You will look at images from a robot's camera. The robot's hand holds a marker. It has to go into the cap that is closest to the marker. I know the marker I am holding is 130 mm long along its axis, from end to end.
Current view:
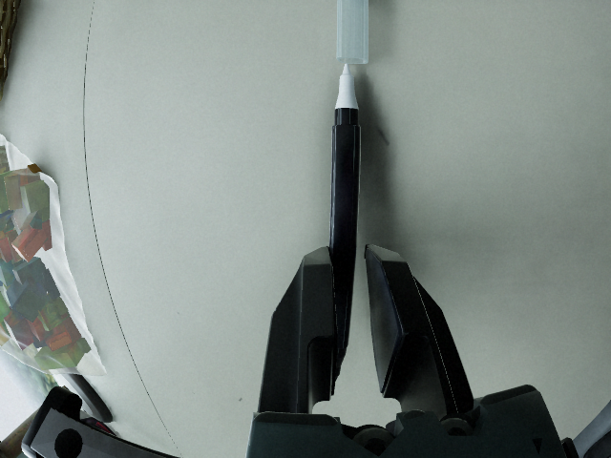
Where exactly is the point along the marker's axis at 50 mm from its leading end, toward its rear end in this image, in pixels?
(344,203)
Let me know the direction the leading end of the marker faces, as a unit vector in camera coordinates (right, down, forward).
[0.01, -0.97, -0.23]
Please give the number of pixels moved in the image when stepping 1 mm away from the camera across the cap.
0.6
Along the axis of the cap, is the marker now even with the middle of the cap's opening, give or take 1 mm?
yes
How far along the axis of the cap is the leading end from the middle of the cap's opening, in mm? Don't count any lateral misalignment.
1 mm
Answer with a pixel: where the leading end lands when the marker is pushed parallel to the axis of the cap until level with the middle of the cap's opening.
(346,61)
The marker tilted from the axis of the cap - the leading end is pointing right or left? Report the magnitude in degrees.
left, 2°
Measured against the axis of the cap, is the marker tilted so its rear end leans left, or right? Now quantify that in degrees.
right, 2°
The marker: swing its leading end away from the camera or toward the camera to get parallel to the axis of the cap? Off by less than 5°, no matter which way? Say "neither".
toward
